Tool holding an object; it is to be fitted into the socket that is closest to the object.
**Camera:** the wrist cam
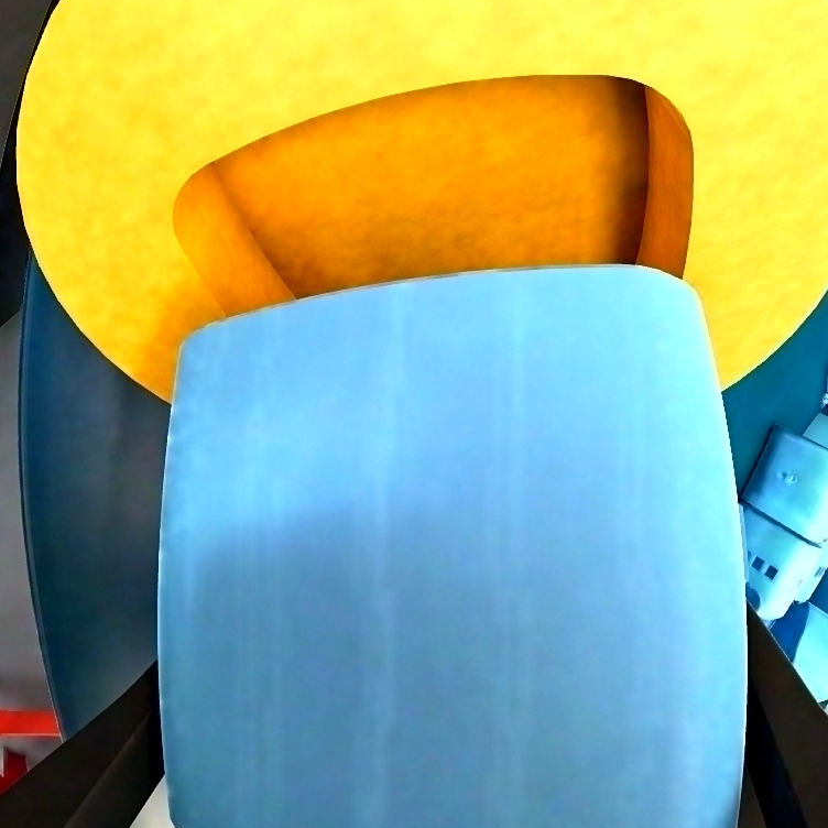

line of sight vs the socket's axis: 50°
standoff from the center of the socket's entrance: 10.9 mm
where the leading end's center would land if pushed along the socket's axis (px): (452, 338)

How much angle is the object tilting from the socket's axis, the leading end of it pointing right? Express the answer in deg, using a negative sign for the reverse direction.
1

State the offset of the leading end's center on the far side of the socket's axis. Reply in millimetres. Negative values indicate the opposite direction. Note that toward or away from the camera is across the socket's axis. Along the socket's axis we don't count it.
9.8
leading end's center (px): (455, 390)
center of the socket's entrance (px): (454, 302)
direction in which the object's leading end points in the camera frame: [-0.02, -0.95, 0.30]

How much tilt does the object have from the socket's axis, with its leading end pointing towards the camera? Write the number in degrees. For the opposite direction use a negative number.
11

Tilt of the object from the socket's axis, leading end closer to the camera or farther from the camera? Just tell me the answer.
closer
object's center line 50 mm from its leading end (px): (463, 696)

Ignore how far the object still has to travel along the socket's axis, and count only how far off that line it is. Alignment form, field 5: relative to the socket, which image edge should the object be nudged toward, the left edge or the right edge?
Right edge
